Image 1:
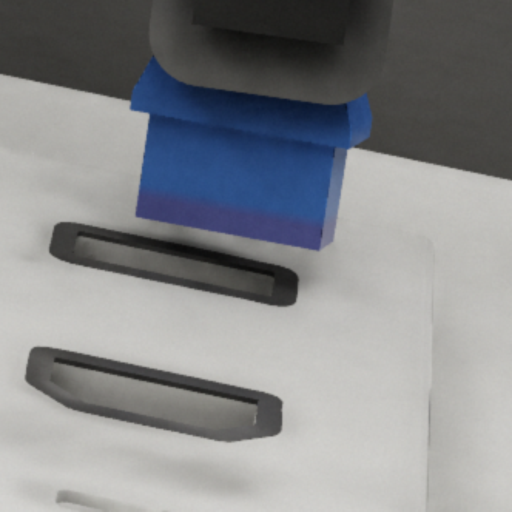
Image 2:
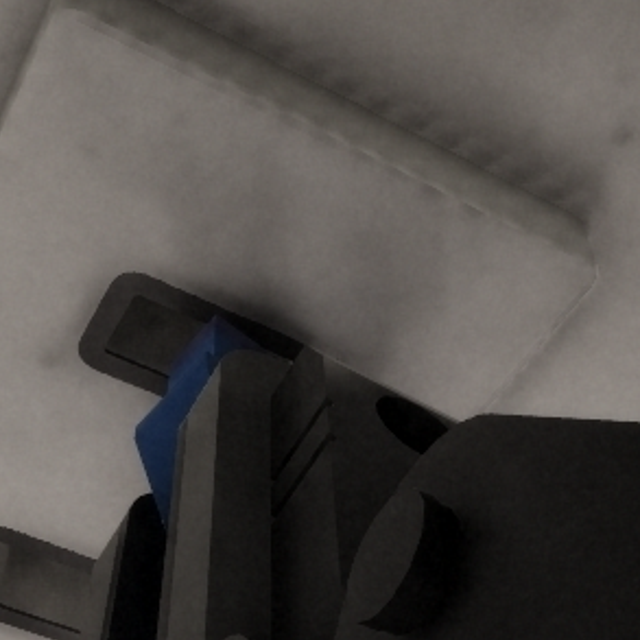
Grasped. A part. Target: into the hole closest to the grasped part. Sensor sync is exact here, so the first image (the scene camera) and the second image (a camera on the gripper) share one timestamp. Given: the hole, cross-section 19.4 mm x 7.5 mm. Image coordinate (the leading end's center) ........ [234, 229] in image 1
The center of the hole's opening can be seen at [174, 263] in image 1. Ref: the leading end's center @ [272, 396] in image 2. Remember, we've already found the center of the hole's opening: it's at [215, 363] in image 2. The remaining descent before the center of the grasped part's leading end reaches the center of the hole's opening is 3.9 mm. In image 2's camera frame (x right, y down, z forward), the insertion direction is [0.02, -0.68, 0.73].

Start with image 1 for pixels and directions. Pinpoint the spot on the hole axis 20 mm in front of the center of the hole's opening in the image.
[216, 66]

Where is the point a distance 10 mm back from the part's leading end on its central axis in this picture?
[249, 126]

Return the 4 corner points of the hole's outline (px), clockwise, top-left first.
[77, 230], [276, 271], [273, 297], [71, 255]

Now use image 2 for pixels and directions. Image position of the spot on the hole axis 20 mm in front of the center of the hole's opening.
[204, 520]

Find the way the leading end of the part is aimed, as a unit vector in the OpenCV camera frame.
[0.00, -0.56, 0.83]

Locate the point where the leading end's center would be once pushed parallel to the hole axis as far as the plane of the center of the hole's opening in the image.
[273, 368]

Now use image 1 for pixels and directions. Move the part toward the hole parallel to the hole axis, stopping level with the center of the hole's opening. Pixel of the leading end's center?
[226, 267]

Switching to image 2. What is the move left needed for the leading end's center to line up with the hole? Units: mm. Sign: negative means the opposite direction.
+5.3

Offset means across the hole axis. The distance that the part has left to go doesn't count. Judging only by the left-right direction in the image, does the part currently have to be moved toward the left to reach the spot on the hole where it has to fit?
Yes

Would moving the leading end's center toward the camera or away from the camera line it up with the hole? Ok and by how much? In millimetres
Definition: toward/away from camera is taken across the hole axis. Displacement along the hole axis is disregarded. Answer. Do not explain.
0.3 mm toward

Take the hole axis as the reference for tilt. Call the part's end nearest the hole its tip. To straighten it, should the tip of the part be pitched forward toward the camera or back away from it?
The tip should be pitched forward toward the camera.

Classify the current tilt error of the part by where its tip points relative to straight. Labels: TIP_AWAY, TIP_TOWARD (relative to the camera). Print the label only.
TIP_AWAY

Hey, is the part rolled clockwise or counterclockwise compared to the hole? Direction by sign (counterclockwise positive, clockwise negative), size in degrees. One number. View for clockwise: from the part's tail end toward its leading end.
-11
